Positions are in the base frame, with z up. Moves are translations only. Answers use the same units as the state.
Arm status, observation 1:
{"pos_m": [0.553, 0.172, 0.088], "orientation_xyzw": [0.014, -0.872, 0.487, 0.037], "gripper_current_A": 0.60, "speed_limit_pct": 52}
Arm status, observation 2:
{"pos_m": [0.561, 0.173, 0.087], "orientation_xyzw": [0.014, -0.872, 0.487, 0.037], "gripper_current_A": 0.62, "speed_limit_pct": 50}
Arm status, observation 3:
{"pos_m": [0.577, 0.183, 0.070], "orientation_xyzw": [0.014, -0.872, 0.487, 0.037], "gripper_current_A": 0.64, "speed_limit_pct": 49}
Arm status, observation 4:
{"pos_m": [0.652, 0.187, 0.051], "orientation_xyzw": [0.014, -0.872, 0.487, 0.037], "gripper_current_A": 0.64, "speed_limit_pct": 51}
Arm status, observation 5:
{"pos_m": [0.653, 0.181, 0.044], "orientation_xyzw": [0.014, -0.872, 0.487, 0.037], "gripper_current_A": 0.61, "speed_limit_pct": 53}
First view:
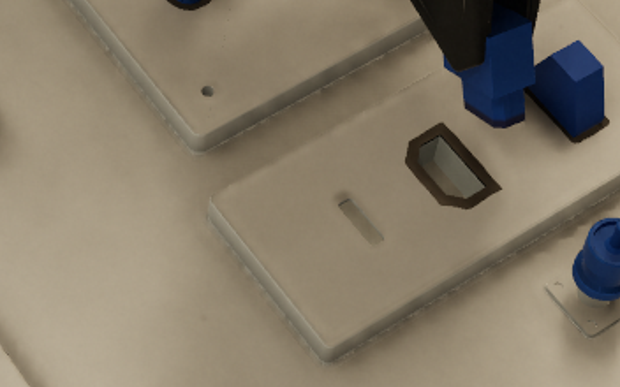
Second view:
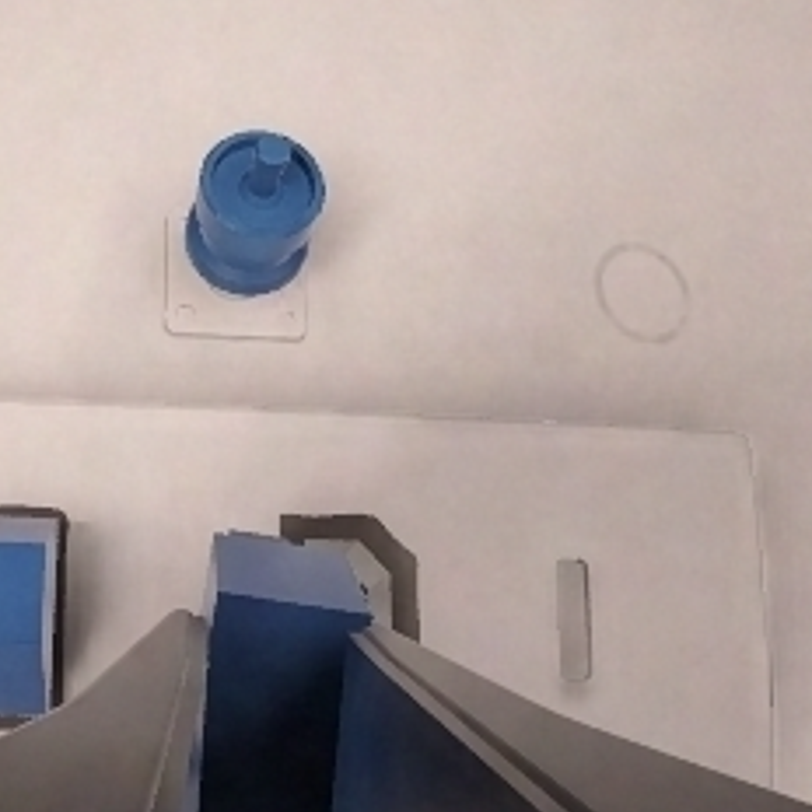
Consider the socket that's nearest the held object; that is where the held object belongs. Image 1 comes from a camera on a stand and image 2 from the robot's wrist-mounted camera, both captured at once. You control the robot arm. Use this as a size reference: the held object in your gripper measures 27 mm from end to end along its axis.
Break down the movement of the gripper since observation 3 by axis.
[0.076, -0.002, -0.026]

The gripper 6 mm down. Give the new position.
[0.653, 0.181, 0.038]
